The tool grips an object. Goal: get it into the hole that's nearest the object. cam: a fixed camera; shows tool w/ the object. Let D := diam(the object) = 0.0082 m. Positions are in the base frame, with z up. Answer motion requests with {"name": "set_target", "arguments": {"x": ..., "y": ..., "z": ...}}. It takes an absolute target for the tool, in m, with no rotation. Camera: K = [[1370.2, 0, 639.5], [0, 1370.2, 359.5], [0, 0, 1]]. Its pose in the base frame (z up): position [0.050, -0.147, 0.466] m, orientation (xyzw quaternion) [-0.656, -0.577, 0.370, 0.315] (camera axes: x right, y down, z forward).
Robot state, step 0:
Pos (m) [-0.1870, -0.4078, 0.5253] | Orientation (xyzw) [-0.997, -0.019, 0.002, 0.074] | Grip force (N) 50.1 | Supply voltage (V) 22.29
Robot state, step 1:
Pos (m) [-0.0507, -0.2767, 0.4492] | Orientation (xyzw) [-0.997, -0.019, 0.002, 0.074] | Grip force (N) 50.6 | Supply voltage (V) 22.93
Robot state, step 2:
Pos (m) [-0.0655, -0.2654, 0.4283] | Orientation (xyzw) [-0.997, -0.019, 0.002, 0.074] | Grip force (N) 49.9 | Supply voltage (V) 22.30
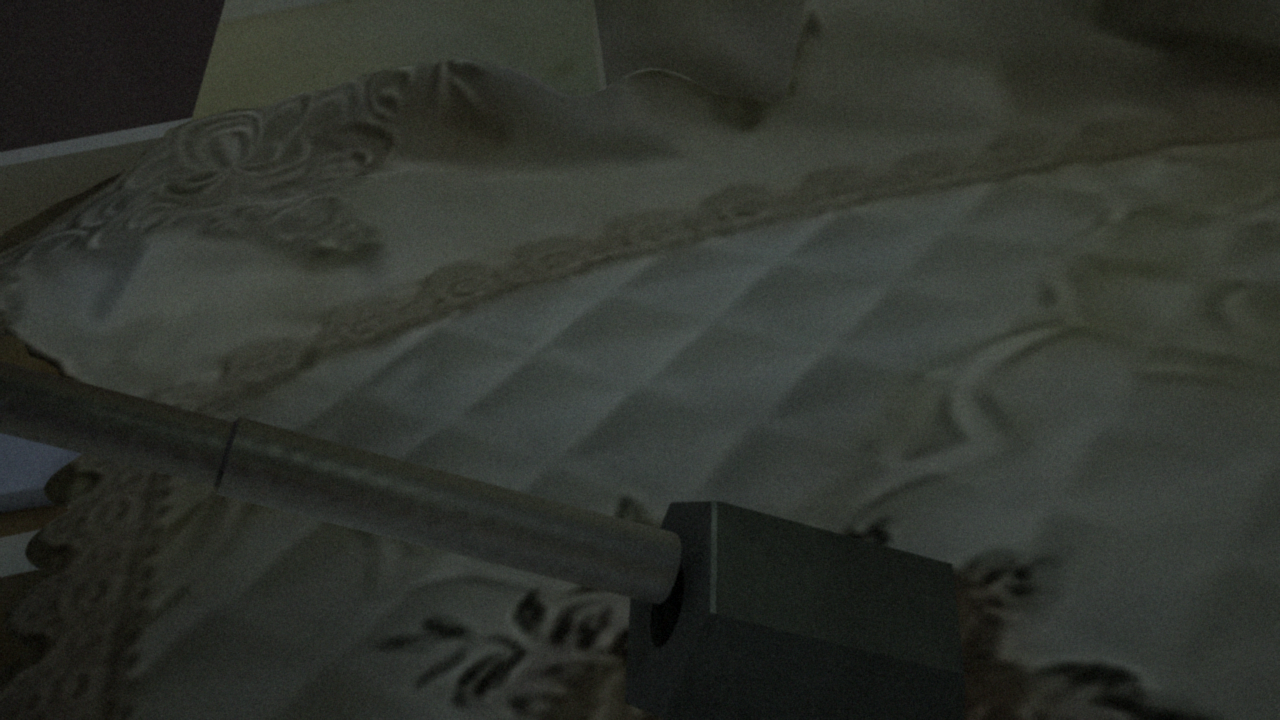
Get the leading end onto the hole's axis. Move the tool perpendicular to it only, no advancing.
{"name": "set_target", "arguments": {"x": -0.0665, "y": -0.2682, "z": 0.4232}}
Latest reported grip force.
49.9 N
